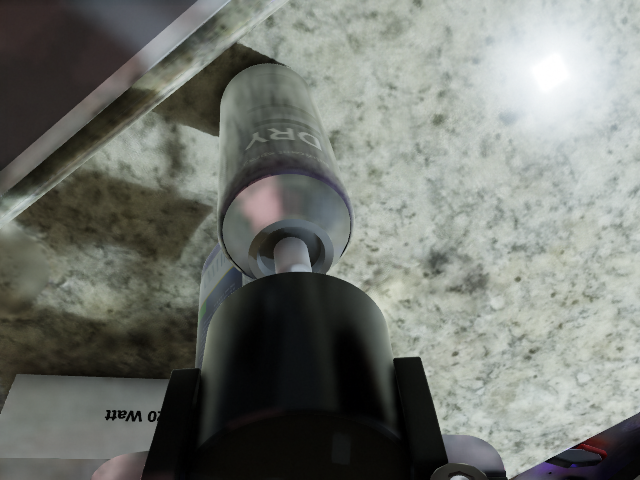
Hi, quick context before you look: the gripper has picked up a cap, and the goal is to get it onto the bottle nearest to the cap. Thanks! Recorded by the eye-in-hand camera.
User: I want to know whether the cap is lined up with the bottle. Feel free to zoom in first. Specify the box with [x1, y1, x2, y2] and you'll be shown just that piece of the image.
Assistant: [150, 200, 420, 470]
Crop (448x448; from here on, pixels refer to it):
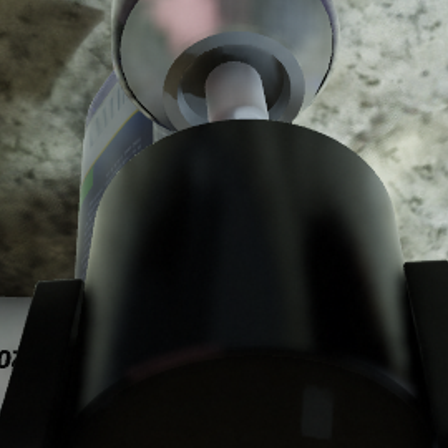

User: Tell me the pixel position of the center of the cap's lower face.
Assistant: [245, 238]

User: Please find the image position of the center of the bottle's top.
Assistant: [240, 132]

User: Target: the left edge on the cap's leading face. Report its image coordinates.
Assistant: [96, 253]

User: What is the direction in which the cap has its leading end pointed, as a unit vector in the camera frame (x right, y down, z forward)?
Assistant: [-0.04, -0.56, 0.83]

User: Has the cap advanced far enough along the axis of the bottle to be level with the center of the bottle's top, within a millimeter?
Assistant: no

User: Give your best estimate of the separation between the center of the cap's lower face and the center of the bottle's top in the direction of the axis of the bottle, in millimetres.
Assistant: 31.5

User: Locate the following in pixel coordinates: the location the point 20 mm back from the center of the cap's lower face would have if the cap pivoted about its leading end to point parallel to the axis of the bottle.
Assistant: [258, 325]

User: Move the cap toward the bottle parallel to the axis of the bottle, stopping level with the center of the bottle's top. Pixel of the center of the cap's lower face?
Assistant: [230, 130]

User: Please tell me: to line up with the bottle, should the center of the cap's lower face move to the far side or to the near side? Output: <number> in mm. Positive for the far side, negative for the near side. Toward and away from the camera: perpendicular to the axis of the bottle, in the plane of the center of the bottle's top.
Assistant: 0.7

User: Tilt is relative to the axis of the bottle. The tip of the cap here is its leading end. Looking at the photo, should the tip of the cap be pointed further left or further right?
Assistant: It should be pointed further left.

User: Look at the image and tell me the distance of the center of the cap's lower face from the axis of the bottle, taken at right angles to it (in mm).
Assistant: 2.1
